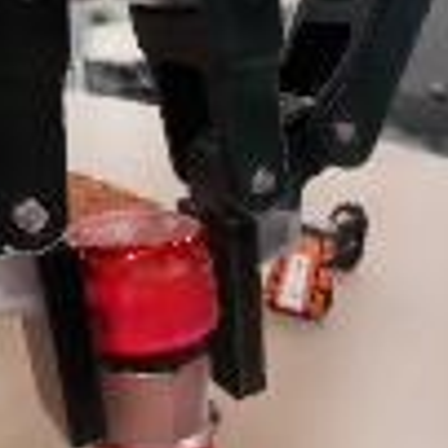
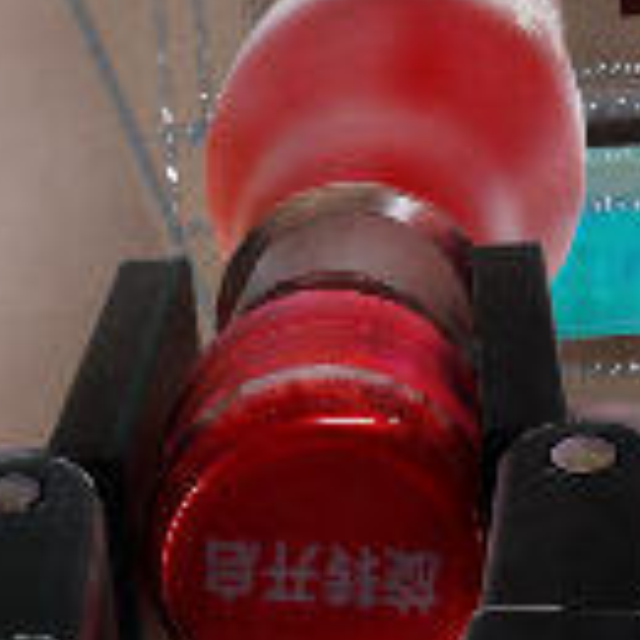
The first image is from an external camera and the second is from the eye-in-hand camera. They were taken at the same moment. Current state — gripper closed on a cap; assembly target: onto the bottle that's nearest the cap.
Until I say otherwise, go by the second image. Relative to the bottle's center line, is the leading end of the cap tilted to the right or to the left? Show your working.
Leading end at x=331, y=440
10 mm back along its center line: x=327, y=505
If it were straight, that would be at x=318, y=495
The difference has a component of 11.1 px to the right
At about 12.33 px/mm, that's 11.1 / 12.33 = 0.9 mm
Its back end leans asin(0.9 / 10) = 5° that way, so its leading end points to the left
=> Left

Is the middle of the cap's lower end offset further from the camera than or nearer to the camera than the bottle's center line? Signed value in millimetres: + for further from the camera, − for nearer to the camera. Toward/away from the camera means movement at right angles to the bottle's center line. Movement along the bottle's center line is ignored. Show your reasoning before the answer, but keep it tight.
The second image: leading end at x=331, y=440, bottle at x=338, y=400
The first image: leading end at x=146, y=321, bottle at x=149, y=345
Let g be the gap along the axis, d the offset away from the second image's camera, and s the offset to the right in the second image
s ≈ 0.3 mm
In the second image it looks 3.3 mm out along the axis: 0.41 g + 0.91 d = 3.3
In the first image it looks 4.6 mm out along the axis: 0.87 g + 0.49 d - 0.04 s = 4.6
Solving: g = 4.4 mm, d = 1.7 mm
=> 1.7

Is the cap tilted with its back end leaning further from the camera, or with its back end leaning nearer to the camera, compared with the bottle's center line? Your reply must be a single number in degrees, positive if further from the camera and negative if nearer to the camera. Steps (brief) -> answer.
If it were straight, the cap would be seen about 25° from end-on
It's seen about 29° from end-on
Its back end leans 29 - 25 = 4° further from the camera, so its leading end points nearer to the camera
=> 4

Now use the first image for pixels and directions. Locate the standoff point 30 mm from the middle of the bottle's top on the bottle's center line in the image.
x=143, y=196

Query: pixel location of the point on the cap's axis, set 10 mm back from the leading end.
x=139, y=274

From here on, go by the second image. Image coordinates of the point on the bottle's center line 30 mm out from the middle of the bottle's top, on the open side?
x=294, y=577

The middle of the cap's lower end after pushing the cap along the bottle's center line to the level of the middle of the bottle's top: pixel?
x=337, y=418

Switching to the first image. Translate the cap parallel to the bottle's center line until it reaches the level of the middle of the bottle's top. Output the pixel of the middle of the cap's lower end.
x=146, y=341

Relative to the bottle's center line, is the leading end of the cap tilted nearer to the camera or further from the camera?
Nearer

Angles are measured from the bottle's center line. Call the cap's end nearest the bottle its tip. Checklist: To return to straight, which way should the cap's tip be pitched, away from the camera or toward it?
The tip should be pitched 3° away from the camera.
